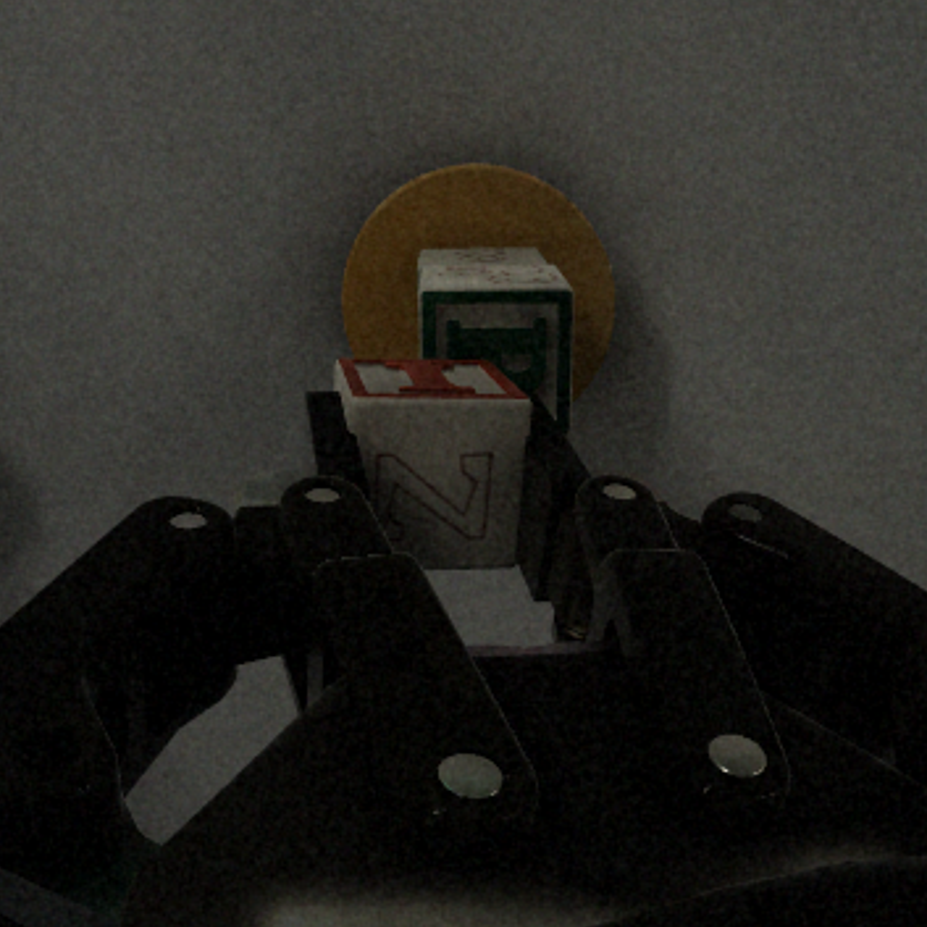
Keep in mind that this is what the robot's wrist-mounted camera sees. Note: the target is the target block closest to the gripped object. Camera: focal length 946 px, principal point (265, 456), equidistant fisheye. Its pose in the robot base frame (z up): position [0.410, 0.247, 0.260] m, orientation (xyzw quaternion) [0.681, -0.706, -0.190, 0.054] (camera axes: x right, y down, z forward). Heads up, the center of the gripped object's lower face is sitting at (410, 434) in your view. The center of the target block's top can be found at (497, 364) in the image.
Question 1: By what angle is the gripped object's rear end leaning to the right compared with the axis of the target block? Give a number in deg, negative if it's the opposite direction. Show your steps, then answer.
Leading end at (410, 434)
30 mm back along its center line: (438, 487)
If it were straight, that would be at (403, 493)
The difference has a component of 35.3 px to the right
At about 6.08 px/mm, that's 35.3 / 6.08 = 5.8 mm
Its rear end leans asin(5.8 / 30) = 11° that way, so its leading end points to the left
So: 11
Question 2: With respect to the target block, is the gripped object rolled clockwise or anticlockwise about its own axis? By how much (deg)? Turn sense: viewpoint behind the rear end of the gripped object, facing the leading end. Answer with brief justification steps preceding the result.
Across its leading end, its midline runs from (332, 434) to (485, 434)
Matched to the target block, that would run from (332, 439) to (486, 429)
So it's rolled about 4° clockwise
So: Clockwise, 4°
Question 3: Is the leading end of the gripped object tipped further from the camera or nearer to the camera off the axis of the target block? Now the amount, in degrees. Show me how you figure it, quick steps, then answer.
Leading end at (410, 434)
30 mm back along its center line: (438, 487)
If it were straight, that would be at (403, 493)
The difference has a component of 3.6 px nearer to the camera
At about 5.67 px/mm, that's 3.6 / 5.67 = 0.6 mm
Its rear end leans asin(0.6 / 30) = 1° that way, so its leading end points further from the camera
So: Further, 1°
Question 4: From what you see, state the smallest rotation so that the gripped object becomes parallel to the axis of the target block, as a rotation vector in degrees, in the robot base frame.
[-11, -1, 0]
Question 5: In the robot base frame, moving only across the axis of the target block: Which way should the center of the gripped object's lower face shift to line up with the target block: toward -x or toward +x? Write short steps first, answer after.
Move to the right ≈ 17.2 mm, along [0.02, -1.00, 0.00]
Move further from the camera ≈ -12.3 mm, along [-1.00, -0.02, 0.00]
x: 17.2 × 0.02 + -12.3 × -1.0 = 12.6 mm
So: +x
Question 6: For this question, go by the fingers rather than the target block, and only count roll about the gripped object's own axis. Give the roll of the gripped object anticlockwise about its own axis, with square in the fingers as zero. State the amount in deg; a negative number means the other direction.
0
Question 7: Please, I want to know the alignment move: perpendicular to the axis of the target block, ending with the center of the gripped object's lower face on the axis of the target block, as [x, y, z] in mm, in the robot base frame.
[12.5, -17.1, 0.0]
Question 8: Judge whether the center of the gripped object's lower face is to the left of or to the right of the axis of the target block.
Left
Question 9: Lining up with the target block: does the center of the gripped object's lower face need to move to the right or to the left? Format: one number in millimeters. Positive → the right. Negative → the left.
17.2
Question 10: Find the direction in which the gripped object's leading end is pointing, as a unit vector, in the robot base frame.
[-0.02, 0.19, -0.98]
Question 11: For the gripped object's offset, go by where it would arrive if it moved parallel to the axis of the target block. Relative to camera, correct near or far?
Near
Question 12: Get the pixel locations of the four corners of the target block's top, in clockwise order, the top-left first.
(417, 287), (575, 286), (571, 438), (421, 438)
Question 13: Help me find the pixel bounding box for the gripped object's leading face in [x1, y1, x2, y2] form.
[330, 356, 490, 508]
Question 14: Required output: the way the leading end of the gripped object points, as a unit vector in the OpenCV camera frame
[-0.01, -0.31, 0.95]
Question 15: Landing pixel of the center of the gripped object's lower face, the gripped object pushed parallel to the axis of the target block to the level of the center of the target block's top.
(411, 425)
